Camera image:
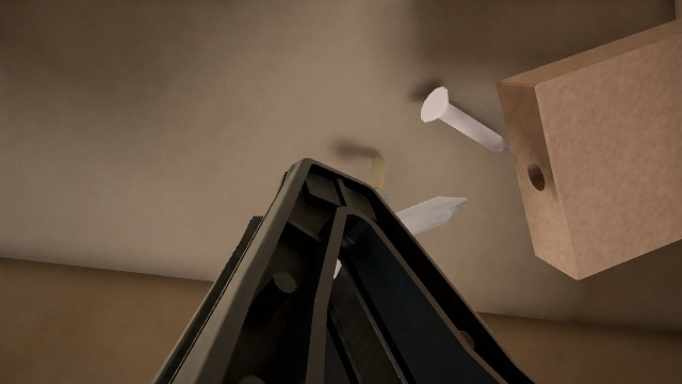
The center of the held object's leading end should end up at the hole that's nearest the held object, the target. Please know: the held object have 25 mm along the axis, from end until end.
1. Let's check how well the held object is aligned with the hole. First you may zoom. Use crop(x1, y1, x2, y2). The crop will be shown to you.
crop(350, 40, 600, 290)
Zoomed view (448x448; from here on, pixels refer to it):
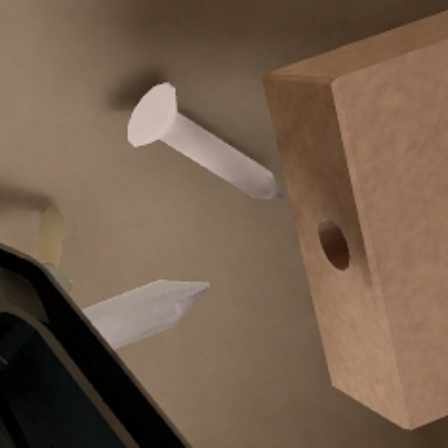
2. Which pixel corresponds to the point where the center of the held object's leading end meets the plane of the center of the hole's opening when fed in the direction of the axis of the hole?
(324, 243)
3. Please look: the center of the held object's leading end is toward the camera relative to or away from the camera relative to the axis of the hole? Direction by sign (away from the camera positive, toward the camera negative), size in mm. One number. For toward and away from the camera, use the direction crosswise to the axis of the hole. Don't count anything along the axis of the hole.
1.8
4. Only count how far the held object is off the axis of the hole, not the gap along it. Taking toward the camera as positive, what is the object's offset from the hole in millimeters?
-1.8 mm
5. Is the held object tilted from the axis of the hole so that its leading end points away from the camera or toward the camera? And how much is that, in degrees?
Toward, 1°
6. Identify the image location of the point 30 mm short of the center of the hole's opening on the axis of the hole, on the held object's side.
(25, 359)
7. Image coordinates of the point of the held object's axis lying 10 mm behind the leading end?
(108, 325)
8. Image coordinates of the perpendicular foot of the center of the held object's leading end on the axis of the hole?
(216, 288)
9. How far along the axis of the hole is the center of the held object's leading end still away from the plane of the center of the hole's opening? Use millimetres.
11.7 mm
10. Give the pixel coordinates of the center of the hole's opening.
(333, 244)
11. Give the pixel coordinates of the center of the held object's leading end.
(209, 286)
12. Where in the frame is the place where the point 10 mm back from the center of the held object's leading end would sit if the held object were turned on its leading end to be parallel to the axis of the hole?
(107, 323)
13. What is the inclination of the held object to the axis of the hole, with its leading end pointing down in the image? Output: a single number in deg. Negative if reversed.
-1
